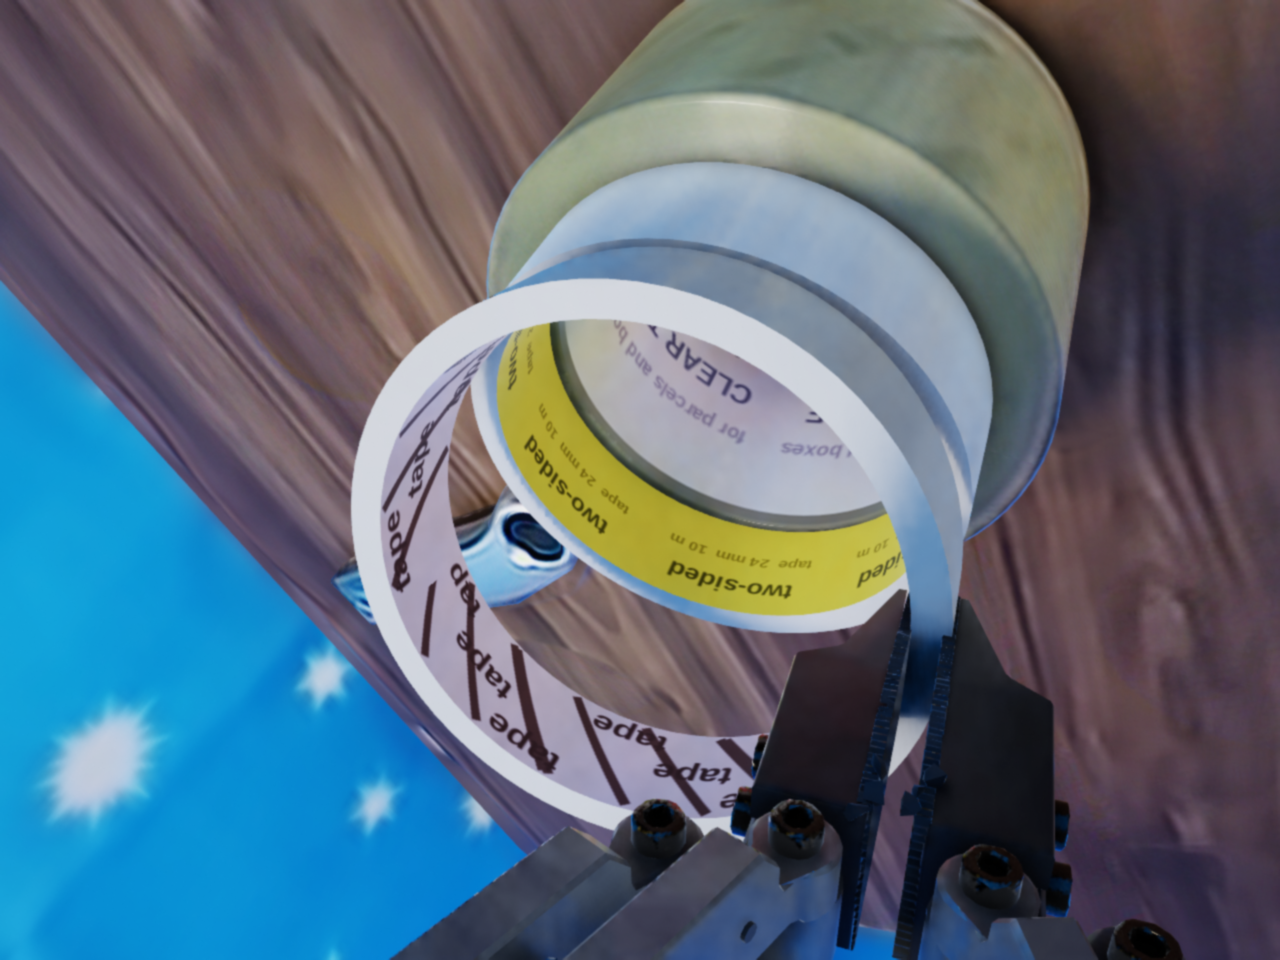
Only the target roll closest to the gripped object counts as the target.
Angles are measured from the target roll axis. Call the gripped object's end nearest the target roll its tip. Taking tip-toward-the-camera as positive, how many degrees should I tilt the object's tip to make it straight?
20.4 degrees
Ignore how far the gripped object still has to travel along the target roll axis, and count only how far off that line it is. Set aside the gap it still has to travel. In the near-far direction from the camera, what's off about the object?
It's too near the camera.
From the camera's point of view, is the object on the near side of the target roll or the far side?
The near side.
